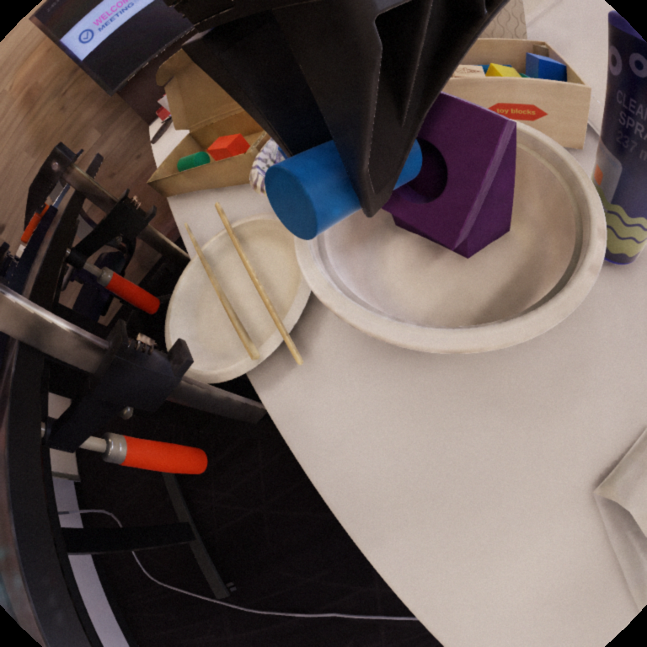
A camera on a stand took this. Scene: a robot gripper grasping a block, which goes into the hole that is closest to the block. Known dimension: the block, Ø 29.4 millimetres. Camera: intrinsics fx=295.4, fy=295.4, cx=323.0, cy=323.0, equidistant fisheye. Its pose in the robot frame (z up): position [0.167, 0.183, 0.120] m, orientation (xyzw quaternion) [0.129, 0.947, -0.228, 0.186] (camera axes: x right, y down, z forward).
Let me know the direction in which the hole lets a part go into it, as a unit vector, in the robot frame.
[-0.63, -0.59, -0.50]
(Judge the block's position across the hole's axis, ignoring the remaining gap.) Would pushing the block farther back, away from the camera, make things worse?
Yes
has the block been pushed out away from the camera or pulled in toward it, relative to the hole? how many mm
pushed out away from the camera, 4.2 mm
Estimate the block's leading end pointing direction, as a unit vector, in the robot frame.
[-0.77, -0.55, -0.33]
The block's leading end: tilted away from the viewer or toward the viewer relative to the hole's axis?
toward
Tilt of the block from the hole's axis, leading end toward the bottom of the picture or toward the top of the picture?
up
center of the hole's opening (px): (415, 170)
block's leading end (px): (395, 152)
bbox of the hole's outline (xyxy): [385, 136, 447, 203]
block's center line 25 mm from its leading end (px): (357, 169)
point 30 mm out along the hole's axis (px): (379, 182)
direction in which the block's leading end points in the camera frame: [0.74, -0.60, 0.31]
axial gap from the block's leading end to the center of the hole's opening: 5.0 mm
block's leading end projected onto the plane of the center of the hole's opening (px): (400, 151)
